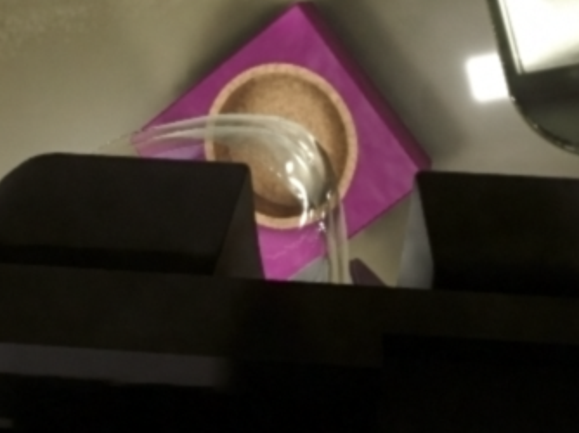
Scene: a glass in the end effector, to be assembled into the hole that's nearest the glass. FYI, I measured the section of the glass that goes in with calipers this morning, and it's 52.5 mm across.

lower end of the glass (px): [269, 181]
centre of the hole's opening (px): [278, 144]
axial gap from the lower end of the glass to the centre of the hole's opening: 30.8 mm
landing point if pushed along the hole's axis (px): [294, 157]
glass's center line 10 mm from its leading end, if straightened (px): [259, 190]
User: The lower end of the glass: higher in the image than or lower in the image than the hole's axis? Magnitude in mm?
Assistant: 4.4 mm lower
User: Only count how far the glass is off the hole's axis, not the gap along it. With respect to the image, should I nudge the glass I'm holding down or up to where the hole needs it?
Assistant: up
